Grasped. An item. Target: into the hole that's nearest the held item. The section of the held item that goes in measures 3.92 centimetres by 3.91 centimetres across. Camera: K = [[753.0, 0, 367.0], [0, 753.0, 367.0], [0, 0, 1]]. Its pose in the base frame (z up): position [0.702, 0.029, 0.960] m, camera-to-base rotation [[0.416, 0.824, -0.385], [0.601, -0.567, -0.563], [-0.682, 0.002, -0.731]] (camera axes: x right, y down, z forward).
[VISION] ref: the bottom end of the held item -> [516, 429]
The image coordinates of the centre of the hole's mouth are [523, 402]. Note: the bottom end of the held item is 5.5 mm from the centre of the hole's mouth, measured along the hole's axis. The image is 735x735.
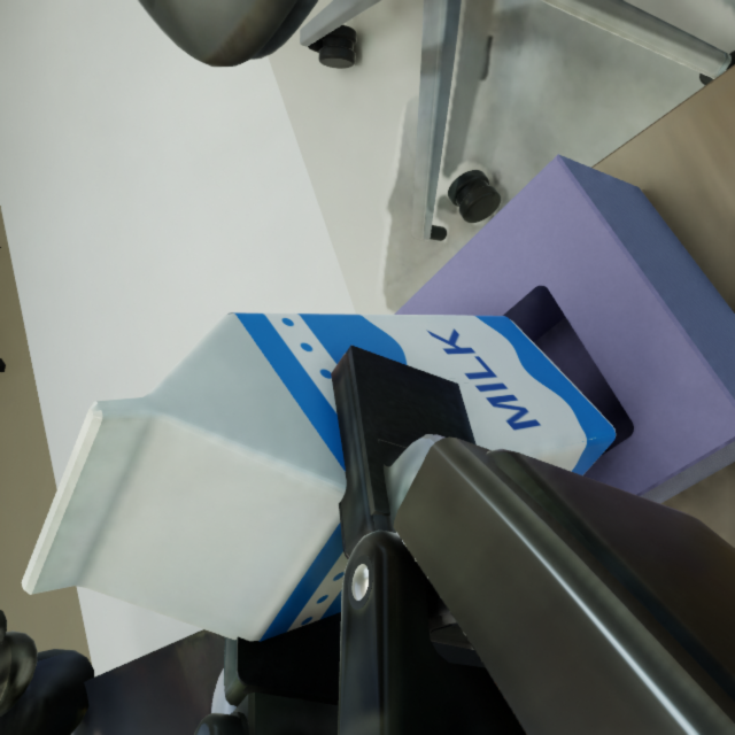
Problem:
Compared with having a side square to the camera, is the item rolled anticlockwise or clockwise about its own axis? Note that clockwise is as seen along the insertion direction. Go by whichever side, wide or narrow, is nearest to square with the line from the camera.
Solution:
Anticlockwise
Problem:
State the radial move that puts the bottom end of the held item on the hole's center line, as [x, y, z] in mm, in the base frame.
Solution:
[-5.9, 2.0, 0.0]
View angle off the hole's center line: 31 deg
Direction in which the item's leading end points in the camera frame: [0.71, -0.04, 0.70]
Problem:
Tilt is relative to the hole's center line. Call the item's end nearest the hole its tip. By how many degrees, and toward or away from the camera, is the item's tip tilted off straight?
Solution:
3 degrees, toward the camera.
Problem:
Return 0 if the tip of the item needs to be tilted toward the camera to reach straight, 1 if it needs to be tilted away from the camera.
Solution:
1
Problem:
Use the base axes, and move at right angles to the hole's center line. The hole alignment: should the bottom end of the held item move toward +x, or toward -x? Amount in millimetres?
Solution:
-x, 5.9 mm
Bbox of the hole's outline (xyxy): [428, 280, 640, 519]
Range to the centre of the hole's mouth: 18.4 cm
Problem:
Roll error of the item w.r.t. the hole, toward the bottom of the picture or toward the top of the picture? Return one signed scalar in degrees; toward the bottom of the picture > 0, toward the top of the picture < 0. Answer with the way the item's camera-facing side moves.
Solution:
-13
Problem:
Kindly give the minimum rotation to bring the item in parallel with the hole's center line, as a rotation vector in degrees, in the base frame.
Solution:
[-3, 0, 0]
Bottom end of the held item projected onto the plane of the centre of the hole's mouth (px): [529, 427]
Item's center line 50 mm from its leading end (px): [361, 455]
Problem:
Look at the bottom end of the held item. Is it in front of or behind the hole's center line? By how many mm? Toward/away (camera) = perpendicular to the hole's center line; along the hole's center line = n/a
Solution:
In front, 0.9 mm
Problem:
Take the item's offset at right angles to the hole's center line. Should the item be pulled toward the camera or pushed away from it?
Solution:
pushed
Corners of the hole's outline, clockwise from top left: [428, 379], [542, 280], [640, 431], [504, 519]
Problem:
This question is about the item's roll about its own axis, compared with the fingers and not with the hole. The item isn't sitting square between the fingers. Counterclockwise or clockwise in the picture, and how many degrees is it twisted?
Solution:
Counterclockwise, 4°
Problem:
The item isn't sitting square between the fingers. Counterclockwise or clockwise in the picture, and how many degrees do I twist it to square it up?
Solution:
Clockwise, 4°
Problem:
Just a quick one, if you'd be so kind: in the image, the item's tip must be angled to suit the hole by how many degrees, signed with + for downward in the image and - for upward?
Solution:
+2°
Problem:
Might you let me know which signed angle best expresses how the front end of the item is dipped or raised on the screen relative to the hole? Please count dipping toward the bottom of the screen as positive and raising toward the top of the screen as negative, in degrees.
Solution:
-2°
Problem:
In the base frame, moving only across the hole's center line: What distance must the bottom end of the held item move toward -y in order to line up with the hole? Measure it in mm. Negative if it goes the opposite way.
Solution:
-2.0
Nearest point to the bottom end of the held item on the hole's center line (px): [510, 403]
